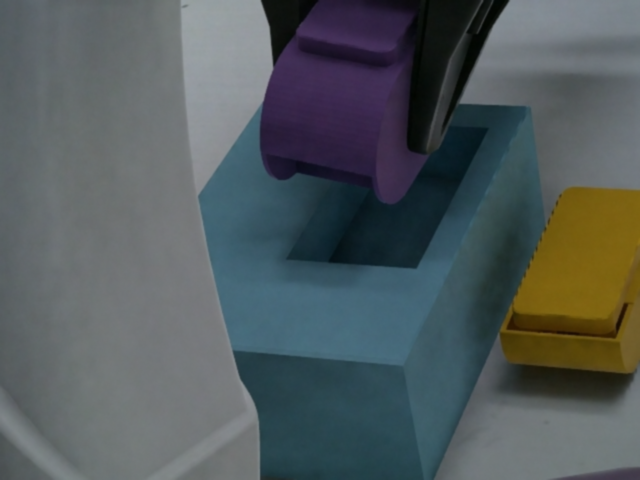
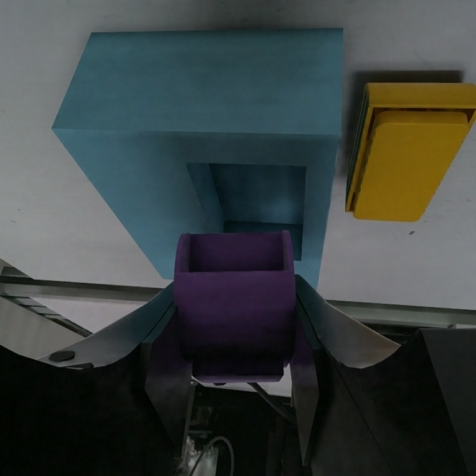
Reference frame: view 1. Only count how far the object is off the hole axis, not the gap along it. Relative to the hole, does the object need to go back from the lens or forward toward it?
Forward toward the lens, 2.2 mm.
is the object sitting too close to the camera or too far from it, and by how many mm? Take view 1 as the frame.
too far from the camera, 2.2 mm
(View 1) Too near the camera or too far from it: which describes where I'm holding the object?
Too far from it.
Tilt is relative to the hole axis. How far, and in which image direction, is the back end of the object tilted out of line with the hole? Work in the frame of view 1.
5° to the right
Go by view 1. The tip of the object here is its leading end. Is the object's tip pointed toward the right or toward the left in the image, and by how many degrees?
Toward the left, 5°
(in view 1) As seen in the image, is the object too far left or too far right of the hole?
Too far left
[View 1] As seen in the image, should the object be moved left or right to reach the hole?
Right
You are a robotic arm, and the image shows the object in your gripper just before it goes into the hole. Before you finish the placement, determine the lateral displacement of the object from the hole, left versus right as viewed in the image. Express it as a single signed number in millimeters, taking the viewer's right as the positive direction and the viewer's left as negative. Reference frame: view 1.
-3.4 mm
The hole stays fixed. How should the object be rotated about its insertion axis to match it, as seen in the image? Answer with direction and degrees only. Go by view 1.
counterclockwise 4 degrees
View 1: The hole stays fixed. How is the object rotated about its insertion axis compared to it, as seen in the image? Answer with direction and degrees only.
clockwise 4 degrees
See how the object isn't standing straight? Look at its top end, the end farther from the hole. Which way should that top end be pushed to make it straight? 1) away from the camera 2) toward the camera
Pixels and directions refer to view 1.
1
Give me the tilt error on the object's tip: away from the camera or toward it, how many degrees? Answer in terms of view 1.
Away from the camera, 7°
